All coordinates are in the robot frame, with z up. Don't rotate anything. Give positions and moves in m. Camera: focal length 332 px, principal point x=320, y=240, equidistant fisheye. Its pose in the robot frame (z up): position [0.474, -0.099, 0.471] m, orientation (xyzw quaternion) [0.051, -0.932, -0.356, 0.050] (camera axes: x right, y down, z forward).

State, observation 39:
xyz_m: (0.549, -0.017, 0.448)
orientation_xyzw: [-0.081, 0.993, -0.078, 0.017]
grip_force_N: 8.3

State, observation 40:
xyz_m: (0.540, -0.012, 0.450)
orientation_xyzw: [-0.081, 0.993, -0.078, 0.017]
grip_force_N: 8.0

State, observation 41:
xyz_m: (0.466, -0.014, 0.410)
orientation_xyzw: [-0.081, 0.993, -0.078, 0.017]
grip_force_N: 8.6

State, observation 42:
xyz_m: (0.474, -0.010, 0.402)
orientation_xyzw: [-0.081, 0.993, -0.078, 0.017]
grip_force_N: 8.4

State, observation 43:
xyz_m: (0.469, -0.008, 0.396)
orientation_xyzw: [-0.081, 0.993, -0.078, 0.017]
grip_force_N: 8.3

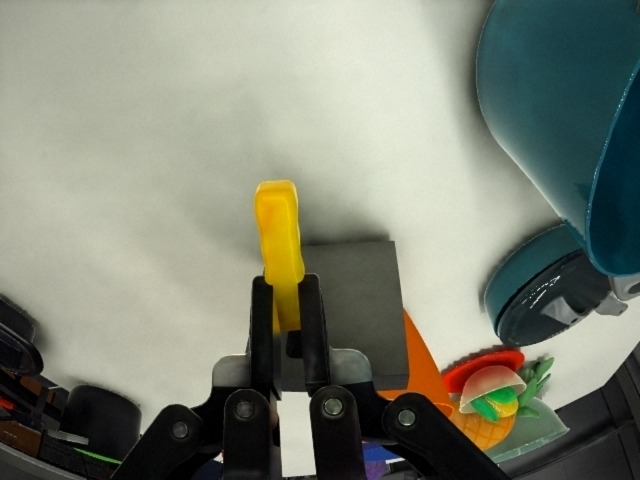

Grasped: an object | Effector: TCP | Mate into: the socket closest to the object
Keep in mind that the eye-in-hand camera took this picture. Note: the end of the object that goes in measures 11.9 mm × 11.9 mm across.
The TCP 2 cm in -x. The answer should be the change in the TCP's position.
(-0.020, 0.000, 0.000)
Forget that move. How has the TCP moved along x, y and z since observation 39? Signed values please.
(-0.080, 0.009, -0.052)
